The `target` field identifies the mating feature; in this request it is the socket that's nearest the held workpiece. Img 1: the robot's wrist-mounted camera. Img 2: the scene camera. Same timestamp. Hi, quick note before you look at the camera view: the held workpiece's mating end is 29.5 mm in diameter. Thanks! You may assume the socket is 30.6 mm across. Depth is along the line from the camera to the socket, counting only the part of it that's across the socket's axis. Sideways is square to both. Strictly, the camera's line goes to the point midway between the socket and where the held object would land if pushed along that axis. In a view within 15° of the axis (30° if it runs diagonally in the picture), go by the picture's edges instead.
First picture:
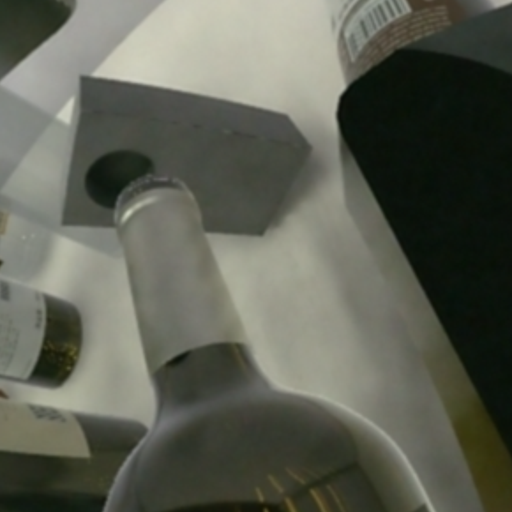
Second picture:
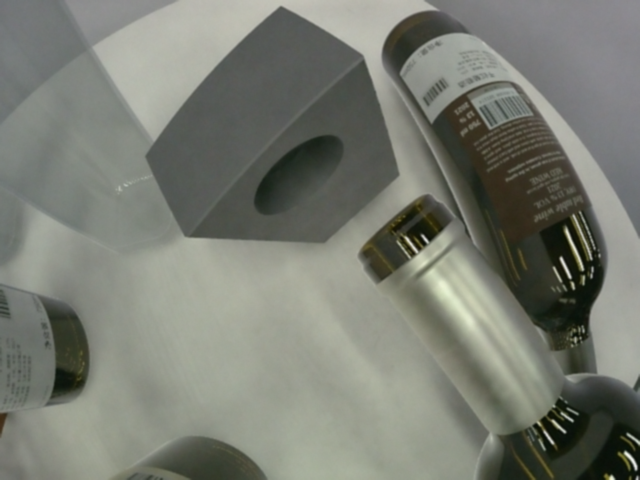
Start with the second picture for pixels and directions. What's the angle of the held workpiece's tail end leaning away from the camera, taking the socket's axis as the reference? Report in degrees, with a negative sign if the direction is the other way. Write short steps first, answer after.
If it were straight, the held workpiece would be seen about 83° from end-on
It's seen about 84° from end-on
Its tail end leans 84 - 83 = 1° further from the camera, so its leading end points nearer to the camera
Answer: 1
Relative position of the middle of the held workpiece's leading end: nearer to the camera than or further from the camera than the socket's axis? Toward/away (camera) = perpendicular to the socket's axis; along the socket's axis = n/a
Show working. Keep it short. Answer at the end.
The second picture: leading end at [392, 223], socket at [301, 177]
The first picture: leading end at [152, 203], socket at [121, 181]
Let g be the gap along the axis, d the offset away from the second picture's camera, and s the offset to the right in the second picture
s ≈ 10.5 mm
In the second picture it looks 25.2 mm out along the axis: 0.9 g + 0.43 d - 0.03 s = 25.2
In the first picture it looks 9.9 mm across the axis (right is positive): 0.91 d + 0.41 s = 9.9
Solving: g = 25.4 mm, d = 6.1 mm
Answer: further
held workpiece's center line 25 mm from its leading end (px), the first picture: [167, 253]
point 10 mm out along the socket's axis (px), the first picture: [123, 196]
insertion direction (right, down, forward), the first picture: [-0.33, -0.76, 0.56]
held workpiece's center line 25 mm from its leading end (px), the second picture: [449, 294]
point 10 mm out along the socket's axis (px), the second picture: [323, 203]
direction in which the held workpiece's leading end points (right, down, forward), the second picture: [-0.61, -0.76, 0.21]
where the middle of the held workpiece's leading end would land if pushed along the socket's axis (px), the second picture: [334, 160]
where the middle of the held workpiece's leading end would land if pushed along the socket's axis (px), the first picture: [142, 162]
